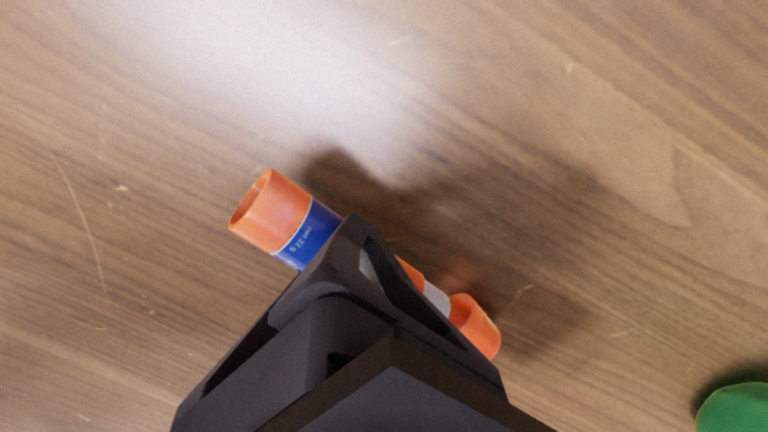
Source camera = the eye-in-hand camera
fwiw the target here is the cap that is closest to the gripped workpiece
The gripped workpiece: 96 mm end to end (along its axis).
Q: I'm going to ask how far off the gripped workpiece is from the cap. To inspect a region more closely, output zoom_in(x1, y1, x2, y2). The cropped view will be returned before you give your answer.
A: zoom_in(240, 132, 540, 432)
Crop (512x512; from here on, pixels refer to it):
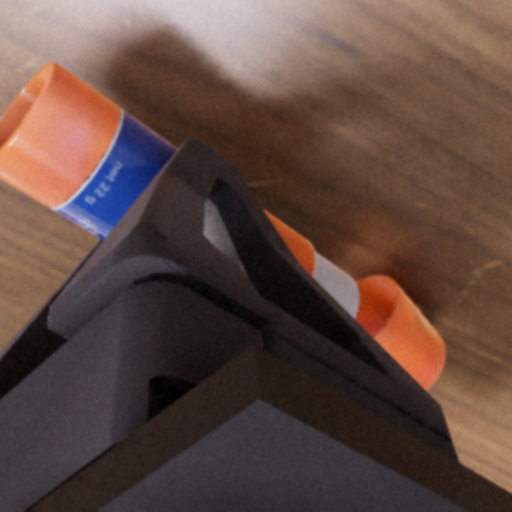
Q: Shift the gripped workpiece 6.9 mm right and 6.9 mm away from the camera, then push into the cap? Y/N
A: No. Tilt the gripped workpiece's back end 11° right and 7° away from the camera, pivoting on its leading end. Then make that move, and push it straight in.
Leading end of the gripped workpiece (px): [325, 313]
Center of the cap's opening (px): [357, 312]
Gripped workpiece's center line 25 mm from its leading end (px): [258, 270]
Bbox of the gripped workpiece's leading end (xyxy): [292, 273, 359, 356]
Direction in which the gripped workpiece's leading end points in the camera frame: [0.72, 0.54, 0.42]
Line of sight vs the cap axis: 56°
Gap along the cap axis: 11.2 mm
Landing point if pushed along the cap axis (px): [349, 340]
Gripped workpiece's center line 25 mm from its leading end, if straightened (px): [267, 251]
